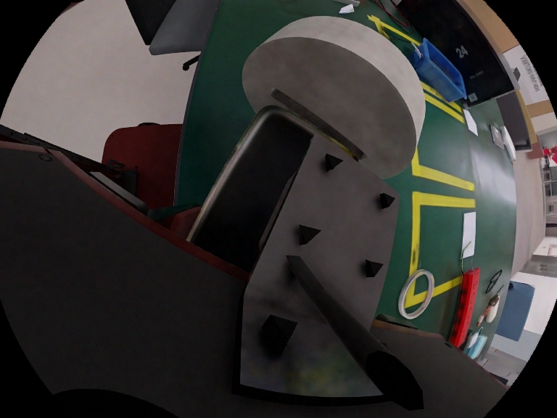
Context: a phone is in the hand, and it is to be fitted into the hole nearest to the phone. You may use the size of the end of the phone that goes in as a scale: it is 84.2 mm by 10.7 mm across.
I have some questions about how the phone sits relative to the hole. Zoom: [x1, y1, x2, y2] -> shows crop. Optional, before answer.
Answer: [150, 10, 450, 310]
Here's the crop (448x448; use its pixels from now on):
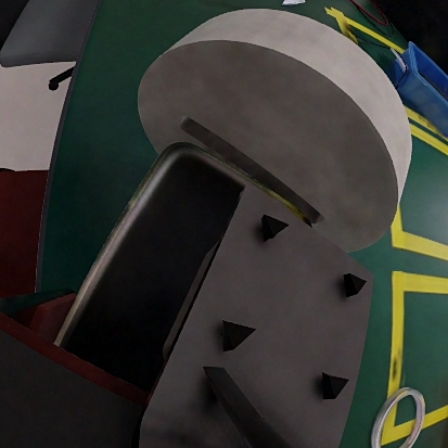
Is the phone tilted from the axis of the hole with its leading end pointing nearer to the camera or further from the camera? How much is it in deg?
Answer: further, 1 deg
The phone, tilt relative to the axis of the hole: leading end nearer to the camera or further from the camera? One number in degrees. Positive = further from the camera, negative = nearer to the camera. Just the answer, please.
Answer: 1
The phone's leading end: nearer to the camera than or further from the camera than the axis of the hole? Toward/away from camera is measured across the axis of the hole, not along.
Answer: further
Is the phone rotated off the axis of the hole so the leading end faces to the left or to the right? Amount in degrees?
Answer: left, 5 deg
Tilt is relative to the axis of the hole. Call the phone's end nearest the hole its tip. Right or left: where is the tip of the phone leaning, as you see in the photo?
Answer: left
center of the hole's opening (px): (254, 169)
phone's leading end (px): (248, 180)
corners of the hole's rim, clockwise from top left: (183, 114), (326, 219), (312, 224), (178, 128)
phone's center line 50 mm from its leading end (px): (203, 267)
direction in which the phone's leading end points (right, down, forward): [0.45, -0.89, 0.13]
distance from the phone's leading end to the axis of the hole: 2.3 mm
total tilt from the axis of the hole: 5 deg
